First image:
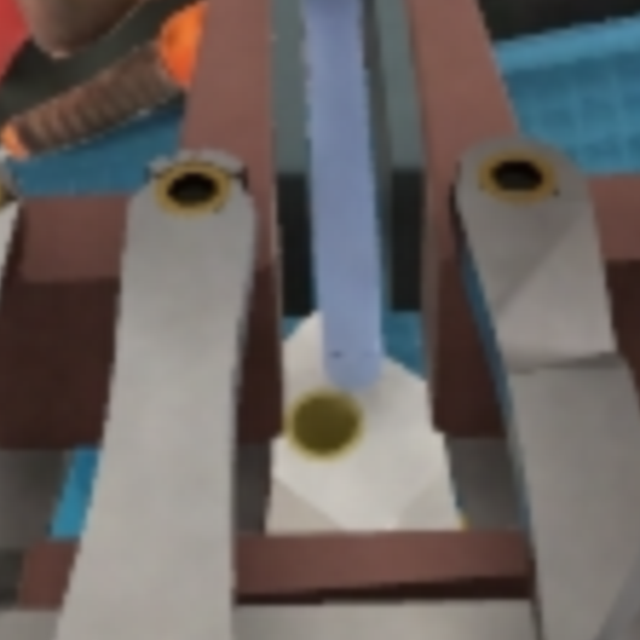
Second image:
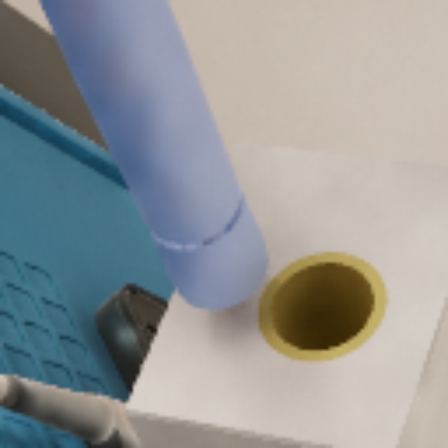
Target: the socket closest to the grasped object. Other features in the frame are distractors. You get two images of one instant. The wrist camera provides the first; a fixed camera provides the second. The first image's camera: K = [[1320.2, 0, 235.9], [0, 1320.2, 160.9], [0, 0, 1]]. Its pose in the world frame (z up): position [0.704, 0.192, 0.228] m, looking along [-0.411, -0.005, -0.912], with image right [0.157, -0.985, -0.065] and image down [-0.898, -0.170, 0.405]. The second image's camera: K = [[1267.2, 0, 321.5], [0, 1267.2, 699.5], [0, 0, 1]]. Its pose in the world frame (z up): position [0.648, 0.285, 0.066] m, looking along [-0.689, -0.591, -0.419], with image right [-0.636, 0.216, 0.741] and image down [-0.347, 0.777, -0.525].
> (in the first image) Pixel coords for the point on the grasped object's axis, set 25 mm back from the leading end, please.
(348, 285)
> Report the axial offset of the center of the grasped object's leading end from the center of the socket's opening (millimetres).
4 mm
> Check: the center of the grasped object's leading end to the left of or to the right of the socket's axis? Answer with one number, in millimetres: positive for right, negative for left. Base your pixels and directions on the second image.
-9
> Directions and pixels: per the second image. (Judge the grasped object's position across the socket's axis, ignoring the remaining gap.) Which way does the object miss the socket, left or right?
left
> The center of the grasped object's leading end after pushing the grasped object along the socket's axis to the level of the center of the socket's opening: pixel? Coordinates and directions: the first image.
(354, 381)
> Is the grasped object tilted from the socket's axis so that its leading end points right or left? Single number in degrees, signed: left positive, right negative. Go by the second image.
-1
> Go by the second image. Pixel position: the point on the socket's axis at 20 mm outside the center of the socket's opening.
(282, 175)
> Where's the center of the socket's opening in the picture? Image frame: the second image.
(321, 306)
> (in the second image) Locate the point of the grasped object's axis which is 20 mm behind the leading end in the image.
(164, 139)
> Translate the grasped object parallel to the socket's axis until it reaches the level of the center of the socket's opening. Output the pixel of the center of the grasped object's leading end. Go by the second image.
(234, 302)
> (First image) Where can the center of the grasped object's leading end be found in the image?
(353, 368)
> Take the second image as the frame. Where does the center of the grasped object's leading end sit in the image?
(224, 276)
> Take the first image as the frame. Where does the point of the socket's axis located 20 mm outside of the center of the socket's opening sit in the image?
(316, 364)
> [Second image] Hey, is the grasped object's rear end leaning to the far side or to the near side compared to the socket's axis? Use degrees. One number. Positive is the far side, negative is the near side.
+1
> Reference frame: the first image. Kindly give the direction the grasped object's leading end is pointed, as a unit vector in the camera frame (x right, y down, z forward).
[0.10, 0.67, 0.74]
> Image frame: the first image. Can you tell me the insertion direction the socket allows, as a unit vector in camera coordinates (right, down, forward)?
[0.11, 0.65, 0.75]
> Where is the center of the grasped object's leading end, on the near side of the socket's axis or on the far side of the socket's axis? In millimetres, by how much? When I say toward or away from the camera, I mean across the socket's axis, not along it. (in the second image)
far side, 5 mm
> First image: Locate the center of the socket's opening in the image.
(324, 424)
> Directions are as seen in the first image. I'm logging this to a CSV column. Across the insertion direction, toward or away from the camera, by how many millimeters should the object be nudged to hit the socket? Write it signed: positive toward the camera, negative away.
8
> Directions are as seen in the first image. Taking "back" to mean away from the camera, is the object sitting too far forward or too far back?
too far back
